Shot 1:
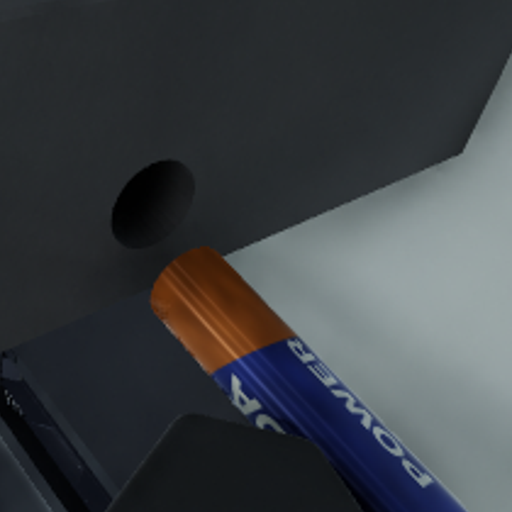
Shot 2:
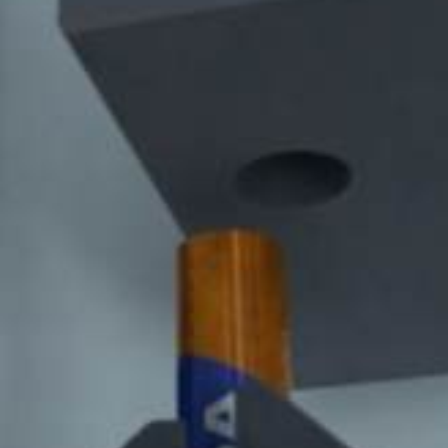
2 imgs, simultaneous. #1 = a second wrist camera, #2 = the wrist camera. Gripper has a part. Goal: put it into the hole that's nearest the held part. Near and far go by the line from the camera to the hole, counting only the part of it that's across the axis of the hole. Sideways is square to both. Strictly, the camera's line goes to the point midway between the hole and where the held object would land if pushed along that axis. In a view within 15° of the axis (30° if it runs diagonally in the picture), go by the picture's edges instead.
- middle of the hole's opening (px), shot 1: (154, 206)
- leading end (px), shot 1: (179, 275)
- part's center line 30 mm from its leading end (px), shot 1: (346, 457)
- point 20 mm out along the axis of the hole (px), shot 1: (264, 319)
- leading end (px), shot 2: (228, 240)
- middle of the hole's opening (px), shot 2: (292, 180)
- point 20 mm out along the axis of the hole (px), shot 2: (307, 382)
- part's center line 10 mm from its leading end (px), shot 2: (232, 339)
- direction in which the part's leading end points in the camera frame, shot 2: [-0.02, -0.89, 0.45]
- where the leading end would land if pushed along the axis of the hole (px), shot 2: (226, 192)
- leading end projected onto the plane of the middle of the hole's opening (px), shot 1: (154, 249)
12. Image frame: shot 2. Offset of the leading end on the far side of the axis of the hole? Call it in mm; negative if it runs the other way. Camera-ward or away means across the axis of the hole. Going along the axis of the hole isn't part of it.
1.6
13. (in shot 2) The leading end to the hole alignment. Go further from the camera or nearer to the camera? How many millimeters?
nearer, 1.6 mm
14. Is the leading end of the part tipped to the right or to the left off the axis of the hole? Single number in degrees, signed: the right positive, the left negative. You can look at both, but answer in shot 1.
1
